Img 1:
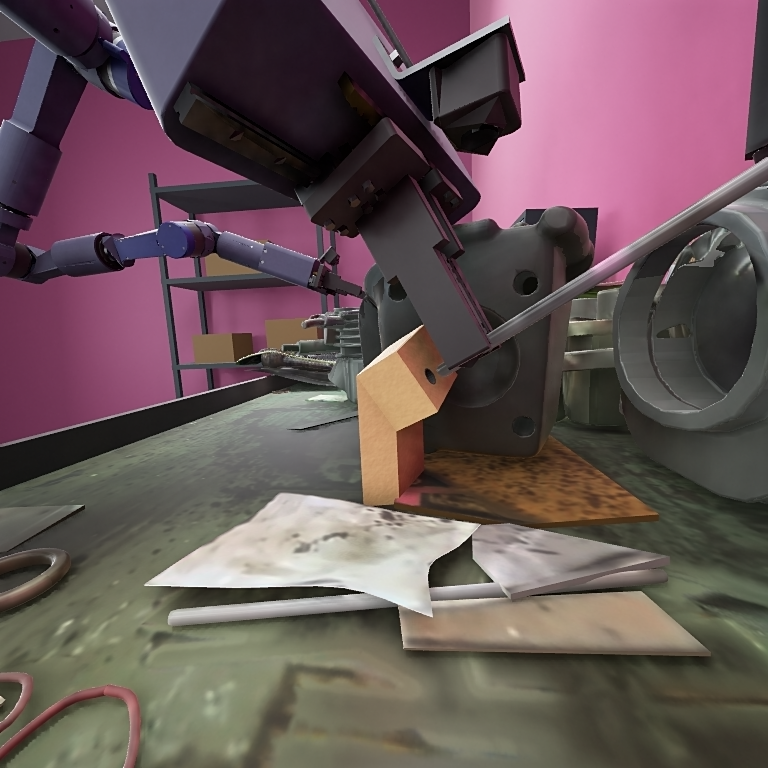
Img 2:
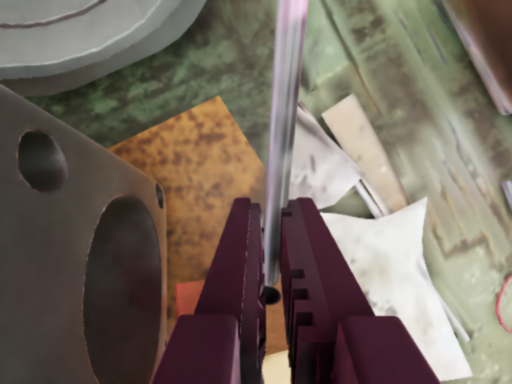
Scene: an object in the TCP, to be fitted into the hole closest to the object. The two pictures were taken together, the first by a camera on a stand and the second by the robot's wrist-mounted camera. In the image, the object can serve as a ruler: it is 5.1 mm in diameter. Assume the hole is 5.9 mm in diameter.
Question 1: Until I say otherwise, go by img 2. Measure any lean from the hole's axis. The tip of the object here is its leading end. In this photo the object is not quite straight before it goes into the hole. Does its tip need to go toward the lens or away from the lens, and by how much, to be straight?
Toward the lens, 3°

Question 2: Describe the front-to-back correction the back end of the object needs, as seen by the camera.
Leaning away from the camera

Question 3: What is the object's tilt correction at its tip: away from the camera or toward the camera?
The tip needs 3° toward the camera.
